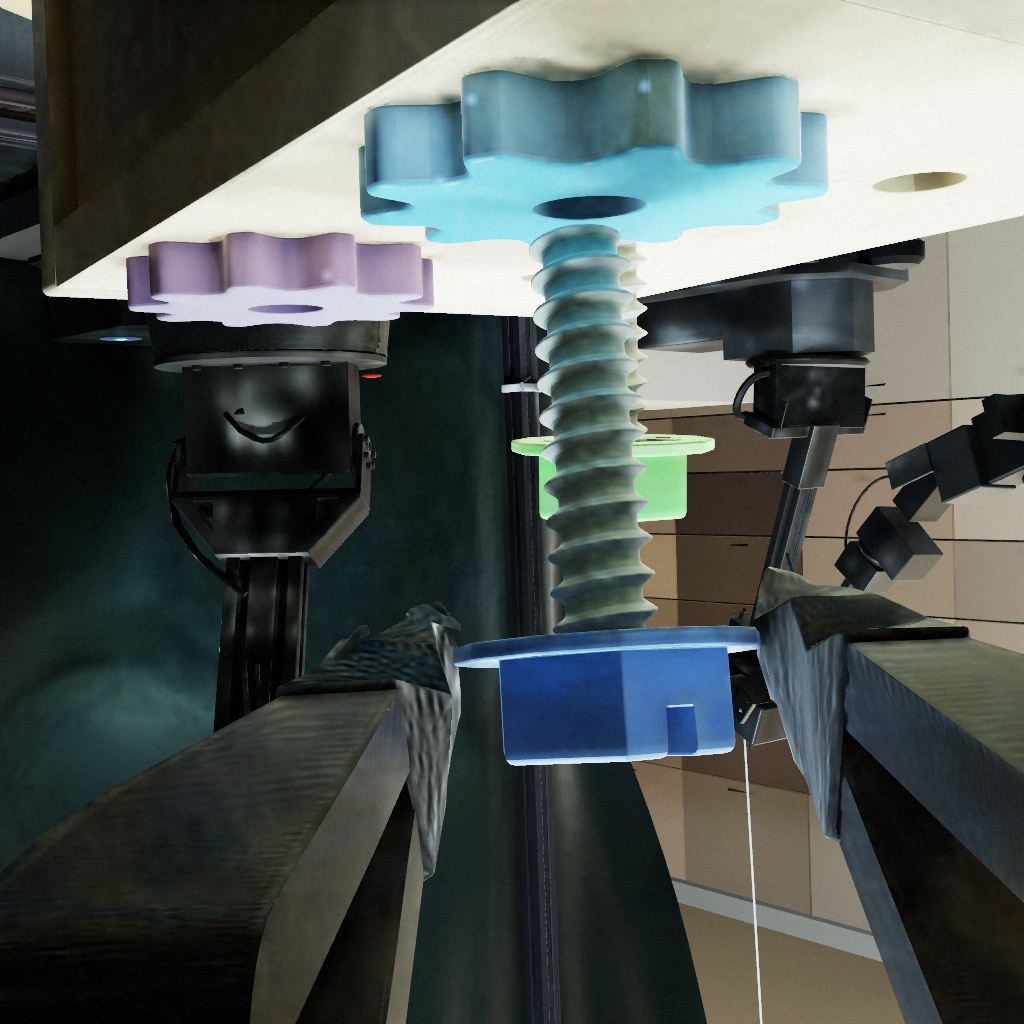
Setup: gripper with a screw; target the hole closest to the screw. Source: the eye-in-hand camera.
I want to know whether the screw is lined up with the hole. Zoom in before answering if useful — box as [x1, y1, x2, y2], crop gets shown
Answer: [290, 120, 780, 610]
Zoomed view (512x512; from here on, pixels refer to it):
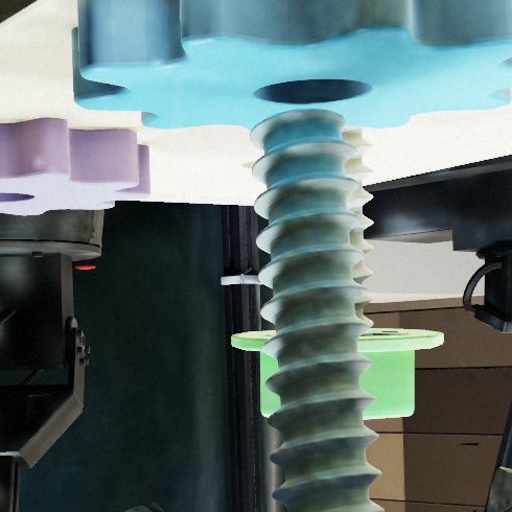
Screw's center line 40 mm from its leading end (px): [321, 478]
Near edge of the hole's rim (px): [312, 79]
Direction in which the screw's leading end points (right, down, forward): [-0.06, -0.99, 0.16]
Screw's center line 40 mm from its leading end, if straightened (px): [308, 479]
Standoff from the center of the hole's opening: 3.3 mm
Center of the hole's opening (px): [312, 92]
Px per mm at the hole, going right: 9.0
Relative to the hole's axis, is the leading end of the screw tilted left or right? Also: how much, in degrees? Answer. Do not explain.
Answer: Left, 2°
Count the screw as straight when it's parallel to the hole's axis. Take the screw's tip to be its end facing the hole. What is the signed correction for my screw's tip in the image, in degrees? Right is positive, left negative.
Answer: 2°
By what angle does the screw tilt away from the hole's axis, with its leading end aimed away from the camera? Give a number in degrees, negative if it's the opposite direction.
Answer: 11
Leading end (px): [297, 122]
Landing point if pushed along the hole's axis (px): [296, 92]
